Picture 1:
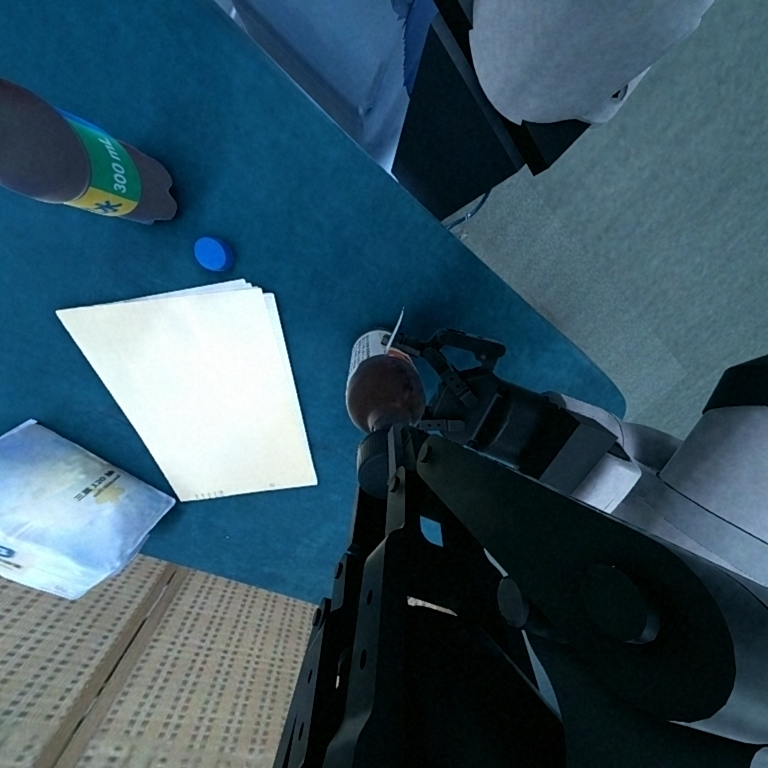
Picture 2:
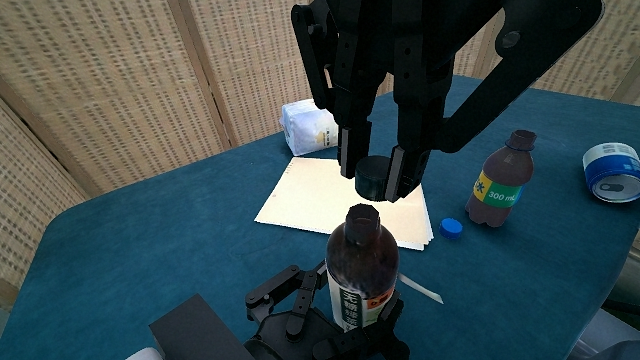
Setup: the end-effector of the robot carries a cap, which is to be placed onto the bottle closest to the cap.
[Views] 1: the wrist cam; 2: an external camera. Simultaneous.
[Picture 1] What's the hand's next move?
Move the cap 5.1 mm right and 7.8 mm farther from the camera. Then guide it straight on.
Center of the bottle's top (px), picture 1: (392, 436)
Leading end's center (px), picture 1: (385, 451)
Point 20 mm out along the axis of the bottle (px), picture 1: (396, 458)
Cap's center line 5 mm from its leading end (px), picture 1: (386, 457)
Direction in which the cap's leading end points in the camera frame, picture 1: [-0.06, -0.39, 0.92]
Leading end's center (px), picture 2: (375, 187)
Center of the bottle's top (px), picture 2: (363, 214)
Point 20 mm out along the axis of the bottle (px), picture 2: (364, 194)
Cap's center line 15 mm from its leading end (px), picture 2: (377, 170)
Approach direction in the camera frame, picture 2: [0.08, 0.78, 0.61]
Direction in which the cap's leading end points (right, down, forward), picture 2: [0.06, 0.79, 0.61]
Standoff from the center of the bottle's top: 22.7 mm
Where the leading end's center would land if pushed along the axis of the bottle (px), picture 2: (373, 210)
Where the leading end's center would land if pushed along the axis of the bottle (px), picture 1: (383, 427)
